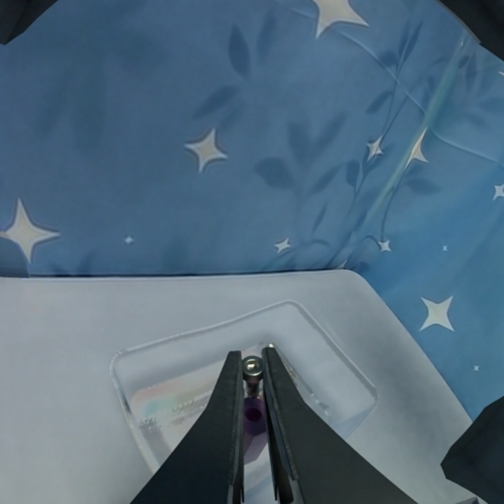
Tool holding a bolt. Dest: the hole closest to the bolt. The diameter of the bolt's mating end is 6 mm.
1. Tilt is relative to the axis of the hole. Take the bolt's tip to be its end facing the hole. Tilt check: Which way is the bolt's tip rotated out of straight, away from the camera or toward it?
The tip is rotated 17.4° away from the camera.

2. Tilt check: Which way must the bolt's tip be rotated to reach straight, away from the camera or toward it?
The tip must be rotated 17.4° toward the camera.

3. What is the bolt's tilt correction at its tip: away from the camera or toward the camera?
The tip needs 17.4° toward the camera.

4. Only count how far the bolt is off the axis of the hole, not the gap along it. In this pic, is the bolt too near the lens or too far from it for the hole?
Too far

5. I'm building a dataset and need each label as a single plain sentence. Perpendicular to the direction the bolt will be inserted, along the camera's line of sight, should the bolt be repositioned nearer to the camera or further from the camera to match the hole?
It should be repositioned nearer to the camera.

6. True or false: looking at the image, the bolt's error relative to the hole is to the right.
False

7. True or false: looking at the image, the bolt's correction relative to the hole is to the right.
True

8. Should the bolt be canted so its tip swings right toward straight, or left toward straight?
Left
